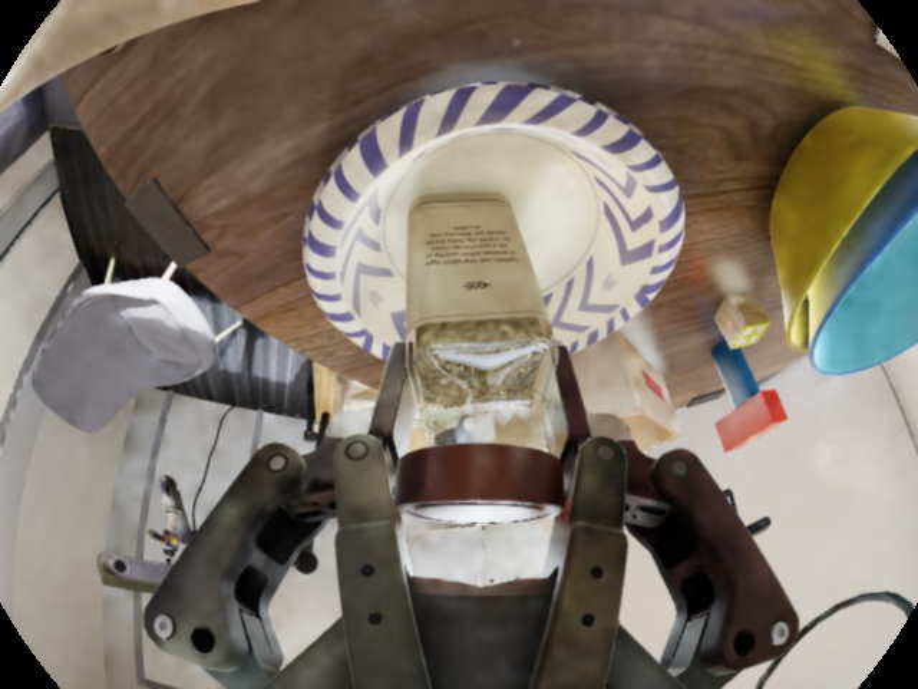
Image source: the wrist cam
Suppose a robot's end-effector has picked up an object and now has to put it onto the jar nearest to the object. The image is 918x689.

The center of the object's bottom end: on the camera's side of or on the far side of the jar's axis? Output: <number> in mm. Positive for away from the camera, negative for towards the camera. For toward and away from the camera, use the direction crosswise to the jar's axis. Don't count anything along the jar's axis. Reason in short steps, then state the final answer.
Leading end at [479, 469], jar at [491, 460]
Gap along the axis ≈ 3.7 mm
Pushed straight on, it lands at [478, 456]
Its miss has a component of 6.3 px towards the camera
Scale that way ≈ 1.03 px/mm
Offset = 6.3 / 1.03 = 6.1 mm
So: -6.1
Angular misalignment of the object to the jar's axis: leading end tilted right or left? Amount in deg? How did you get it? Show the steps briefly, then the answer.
Leading end at [479, 469]
10 mm back along its center line: [478, 506]
If it were straight, that would be at [483, 506]
The difference has a component of 4.9 px left
At about 3.99 px/mm, that's 4.9 / 3.99 = 1.2 mm
Its tail end leans asin(1.2 / 10) = 7° that way, so its leading end points right
So: Right, 7°
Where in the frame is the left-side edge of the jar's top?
[425, 467]
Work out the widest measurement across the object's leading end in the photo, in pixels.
165 px
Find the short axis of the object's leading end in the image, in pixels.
45 px
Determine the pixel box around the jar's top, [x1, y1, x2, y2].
[424, 437, 556, 477]
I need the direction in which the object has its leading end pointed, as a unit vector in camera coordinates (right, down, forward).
[0.04, -0.82, 0.57]
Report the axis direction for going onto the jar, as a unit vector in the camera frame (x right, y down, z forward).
[-0.09, -0.82, 0.57]
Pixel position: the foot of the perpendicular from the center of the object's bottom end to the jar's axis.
[493, 473]
